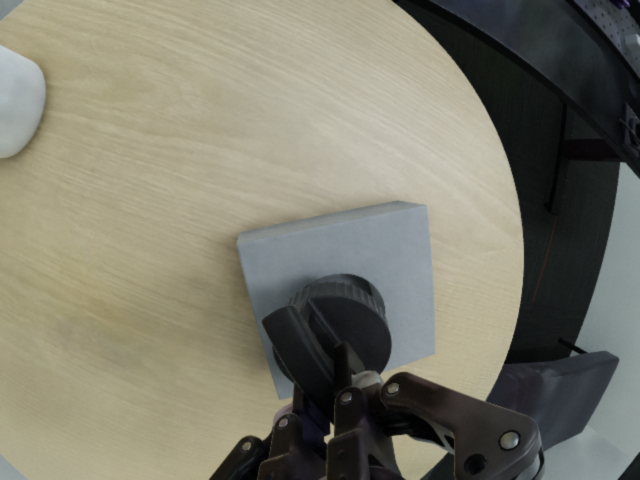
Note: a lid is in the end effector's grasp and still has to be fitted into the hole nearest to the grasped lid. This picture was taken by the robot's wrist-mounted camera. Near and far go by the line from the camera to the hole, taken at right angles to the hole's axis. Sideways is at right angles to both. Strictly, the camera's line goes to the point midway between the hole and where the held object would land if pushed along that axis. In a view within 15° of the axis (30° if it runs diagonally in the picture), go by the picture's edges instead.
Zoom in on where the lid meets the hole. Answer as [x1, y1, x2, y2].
[190, 190, 410, 410]
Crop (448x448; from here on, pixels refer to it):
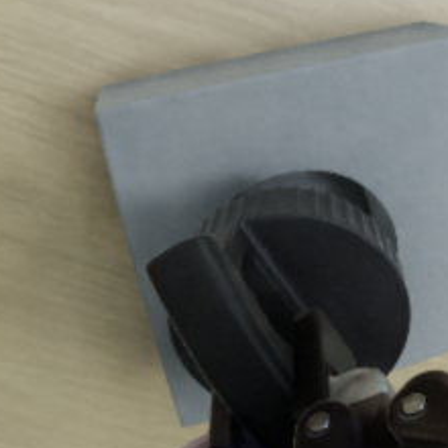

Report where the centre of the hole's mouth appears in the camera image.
[301, 268]

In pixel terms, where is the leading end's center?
[289, 290]

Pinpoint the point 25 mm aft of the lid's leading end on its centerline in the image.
[288, 334]

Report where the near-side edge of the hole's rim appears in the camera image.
[253, 183]

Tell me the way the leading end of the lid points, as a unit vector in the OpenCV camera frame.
[0.04, -0.21, 0.98]

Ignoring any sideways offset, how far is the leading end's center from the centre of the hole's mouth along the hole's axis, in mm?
23.6 mm

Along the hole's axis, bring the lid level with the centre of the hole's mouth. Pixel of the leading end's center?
[272, 259]

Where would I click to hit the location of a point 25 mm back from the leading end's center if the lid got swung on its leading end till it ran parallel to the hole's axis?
[311, 331]

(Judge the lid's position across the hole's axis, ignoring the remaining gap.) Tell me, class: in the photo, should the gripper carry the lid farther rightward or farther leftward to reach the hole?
It should carry it farther rightward.

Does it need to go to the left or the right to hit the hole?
right

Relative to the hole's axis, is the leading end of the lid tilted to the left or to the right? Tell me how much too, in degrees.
13 degrees right

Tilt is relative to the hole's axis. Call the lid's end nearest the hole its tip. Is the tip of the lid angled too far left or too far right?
Too far right

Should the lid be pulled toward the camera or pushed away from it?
pushed

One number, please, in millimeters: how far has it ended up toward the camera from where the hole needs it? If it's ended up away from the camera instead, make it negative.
+8.6 mm
